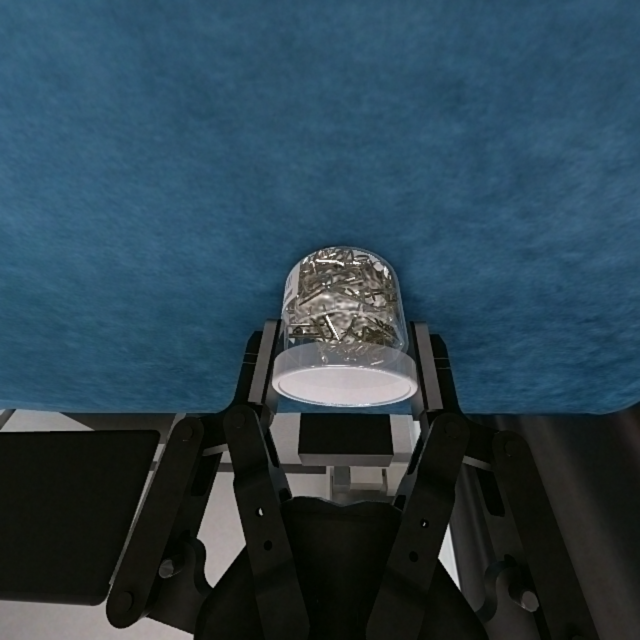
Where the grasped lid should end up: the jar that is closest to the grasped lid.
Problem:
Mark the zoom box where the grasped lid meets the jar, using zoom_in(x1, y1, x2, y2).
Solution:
zoom_in(240, 220, 490, 470)
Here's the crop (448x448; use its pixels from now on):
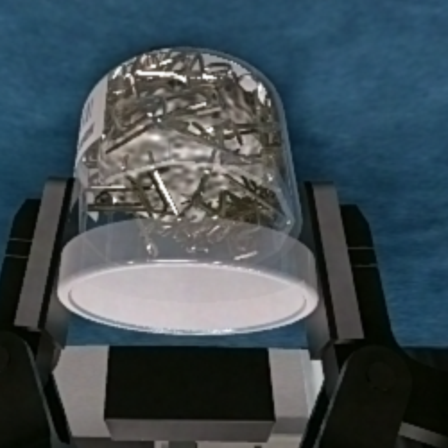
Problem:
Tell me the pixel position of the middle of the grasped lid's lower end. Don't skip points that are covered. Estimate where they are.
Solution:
(185, 267)
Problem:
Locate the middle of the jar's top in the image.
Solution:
(183, 229)
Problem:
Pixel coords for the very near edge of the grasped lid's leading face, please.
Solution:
(184, 216)
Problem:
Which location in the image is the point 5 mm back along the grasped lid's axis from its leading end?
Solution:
(185, 288)
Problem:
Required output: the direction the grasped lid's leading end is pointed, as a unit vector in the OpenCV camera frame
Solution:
[0.05, -0.88, 0.47]
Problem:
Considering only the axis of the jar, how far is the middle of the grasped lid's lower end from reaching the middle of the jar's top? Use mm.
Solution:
8.8 mm
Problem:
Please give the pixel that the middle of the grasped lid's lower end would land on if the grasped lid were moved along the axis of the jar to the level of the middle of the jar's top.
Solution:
(185, 235)
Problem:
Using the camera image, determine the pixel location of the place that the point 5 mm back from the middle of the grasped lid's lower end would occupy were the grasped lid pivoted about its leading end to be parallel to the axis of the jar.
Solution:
(186, 287)
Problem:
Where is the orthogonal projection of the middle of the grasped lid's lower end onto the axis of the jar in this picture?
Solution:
(184, 261)
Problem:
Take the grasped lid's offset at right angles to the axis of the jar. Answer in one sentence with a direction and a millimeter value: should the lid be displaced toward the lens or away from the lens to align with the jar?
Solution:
It should be displaced 2.7 mm toward the lens.
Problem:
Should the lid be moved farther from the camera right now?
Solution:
No
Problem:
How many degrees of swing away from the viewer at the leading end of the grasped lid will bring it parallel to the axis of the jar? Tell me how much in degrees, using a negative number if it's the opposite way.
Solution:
+10
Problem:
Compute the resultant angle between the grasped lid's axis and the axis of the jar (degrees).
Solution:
10
